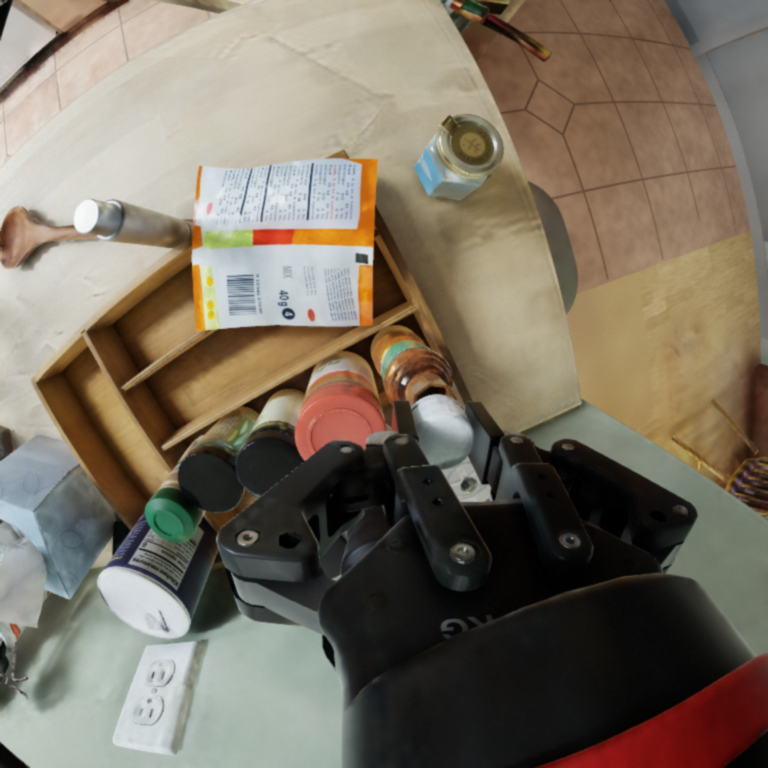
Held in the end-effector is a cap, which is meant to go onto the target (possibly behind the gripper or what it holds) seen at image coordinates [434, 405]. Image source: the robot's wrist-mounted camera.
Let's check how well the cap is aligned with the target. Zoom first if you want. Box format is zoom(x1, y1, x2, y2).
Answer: zoom(370, 370, 490, 490)
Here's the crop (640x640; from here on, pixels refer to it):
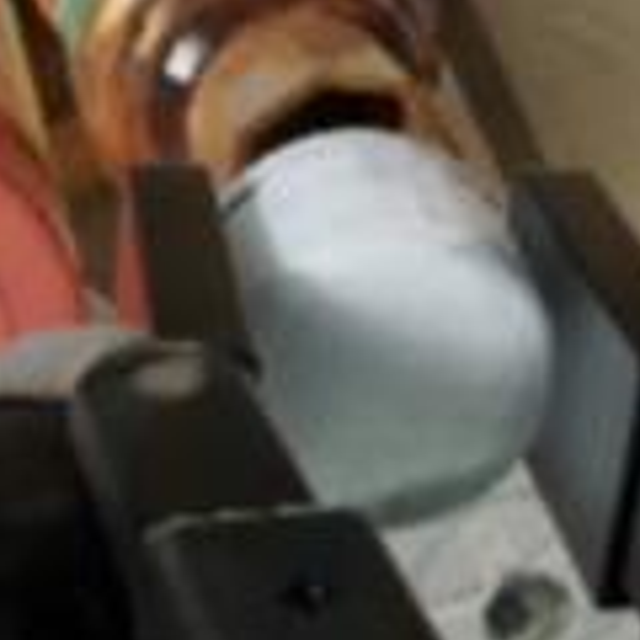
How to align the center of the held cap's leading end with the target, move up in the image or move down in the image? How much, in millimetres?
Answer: up, 3 mm
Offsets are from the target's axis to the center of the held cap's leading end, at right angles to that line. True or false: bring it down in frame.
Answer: False
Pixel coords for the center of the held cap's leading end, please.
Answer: [348, 289]
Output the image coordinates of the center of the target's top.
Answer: [344, 188]
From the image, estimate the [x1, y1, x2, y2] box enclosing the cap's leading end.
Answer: [182, 129, 511, 439]
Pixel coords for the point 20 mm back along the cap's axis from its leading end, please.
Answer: [390, 386]
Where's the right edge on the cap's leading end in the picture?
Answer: [512, 284]
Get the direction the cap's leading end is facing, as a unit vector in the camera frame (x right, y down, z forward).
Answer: [-0.04, -0.28, 0.96]
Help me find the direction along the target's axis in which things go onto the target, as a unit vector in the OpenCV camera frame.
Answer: [-0.10, -0.28, 0.95]
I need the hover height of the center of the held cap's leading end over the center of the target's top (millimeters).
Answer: 19 mm
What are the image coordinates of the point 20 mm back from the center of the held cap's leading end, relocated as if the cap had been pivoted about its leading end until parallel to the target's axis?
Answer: [406, 385]
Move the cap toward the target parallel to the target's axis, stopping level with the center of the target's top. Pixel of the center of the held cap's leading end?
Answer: [304, 215]
